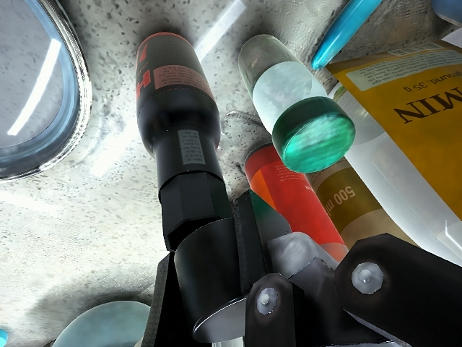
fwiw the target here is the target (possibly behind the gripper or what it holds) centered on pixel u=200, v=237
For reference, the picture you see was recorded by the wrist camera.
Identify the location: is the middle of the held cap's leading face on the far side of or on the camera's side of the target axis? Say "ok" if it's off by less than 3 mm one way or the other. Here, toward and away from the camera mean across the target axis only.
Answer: camera's side
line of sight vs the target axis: 58°
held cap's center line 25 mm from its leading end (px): (243, 319)
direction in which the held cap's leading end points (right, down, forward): [-0.30, -0.66, 0.69]
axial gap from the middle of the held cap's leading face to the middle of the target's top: 9 mm
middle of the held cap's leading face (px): (220, 248)
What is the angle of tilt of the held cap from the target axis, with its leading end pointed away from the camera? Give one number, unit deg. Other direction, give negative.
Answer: 2
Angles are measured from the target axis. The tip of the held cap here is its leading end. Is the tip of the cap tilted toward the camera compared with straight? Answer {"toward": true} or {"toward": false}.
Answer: {"toward": false}
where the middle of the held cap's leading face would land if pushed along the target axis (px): (216, 228)
